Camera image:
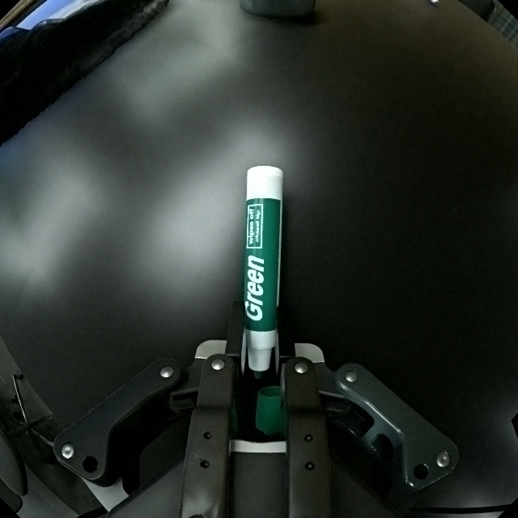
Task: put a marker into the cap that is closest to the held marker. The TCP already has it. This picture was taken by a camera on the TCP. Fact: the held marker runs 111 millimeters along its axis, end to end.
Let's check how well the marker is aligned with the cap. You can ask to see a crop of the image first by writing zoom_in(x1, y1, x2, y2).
zoom_in(210, 300, 320, 410)
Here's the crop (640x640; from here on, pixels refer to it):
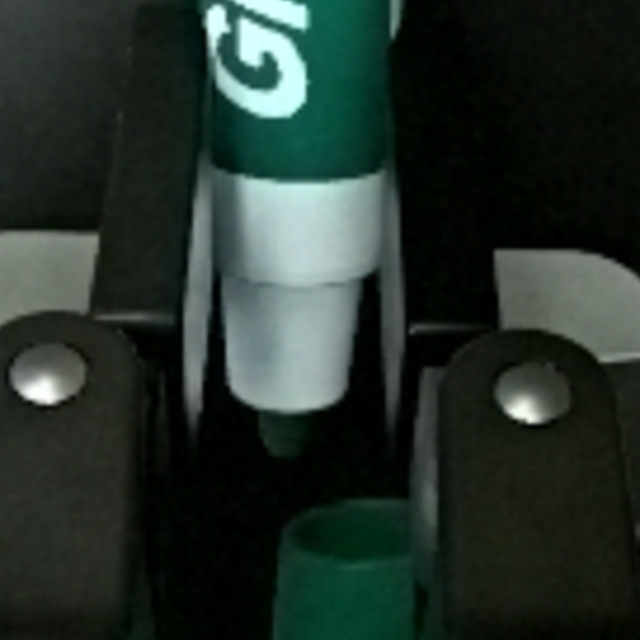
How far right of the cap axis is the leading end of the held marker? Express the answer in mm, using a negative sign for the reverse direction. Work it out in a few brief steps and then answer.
Leading end at [285, 452], cap at [367, 529]
Gap along the axis ≈ 7.0 mm
Pushed straight in, it lands at [288, 517]
Its miss has a component of 78.1 px left
Scale that way ≈ 10.58 px/mm
Offset = 78.1 / 10.58 = 7.4 mm
So: -7.4
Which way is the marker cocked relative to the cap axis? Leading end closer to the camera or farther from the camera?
farther
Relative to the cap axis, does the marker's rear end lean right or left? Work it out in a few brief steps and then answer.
Leading end at [285, 452]
30 mm back along its center line: [295, 159]
If it were straight, that would be at [271, 149]
The difference has a component of 24.7 px right
At about 11.04 px/mm, that's 24.7 / 11.04 = 2.2 mm
Its rear end leans asin(2.2 / 30) = 4° that way, so its leading end points left
So: right
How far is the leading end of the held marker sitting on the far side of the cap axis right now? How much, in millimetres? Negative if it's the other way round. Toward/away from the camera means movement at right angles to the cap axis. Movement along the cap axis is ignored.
3.7
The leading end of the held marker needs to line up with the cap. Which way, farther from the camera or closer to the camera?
closer
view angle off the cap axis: 66°
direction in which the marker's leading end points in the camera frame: [-0.03, 1.00, 0.01]
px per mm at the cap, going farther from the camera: 4.2
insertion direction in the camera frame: [0.04, 0.99, -0.12]
